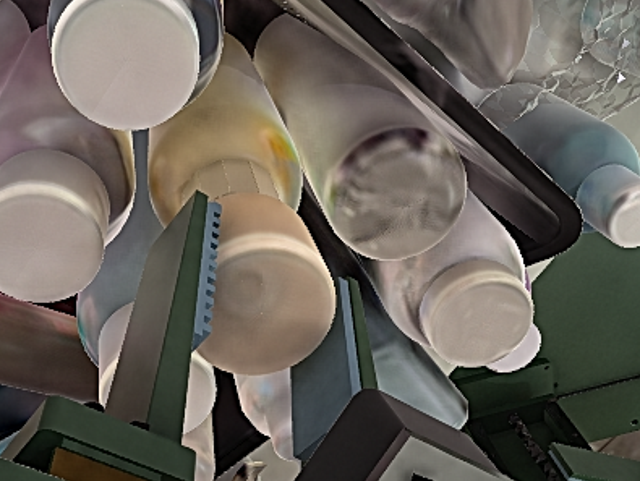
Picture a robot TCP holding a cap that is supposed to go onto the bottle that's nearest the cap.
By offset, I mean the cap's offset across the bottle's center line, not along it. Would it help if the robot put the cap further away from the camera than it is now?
Yes
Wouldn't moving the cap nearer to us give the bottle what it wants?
No
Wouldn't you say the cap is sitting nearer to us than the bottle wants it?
Yes
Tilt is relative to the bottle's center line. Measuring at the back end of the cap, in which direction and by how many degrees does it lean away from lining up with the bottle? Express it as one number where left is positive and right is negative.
-2.5°
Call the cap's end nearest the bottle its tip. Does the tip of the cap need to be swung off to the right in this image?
Yes.
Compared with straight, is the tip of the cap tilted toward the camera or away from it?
The tip is tilted 1.7° away from the camera.
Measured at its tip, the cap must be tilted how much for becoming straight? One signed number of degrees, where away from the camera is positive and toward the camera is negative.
-1.7°
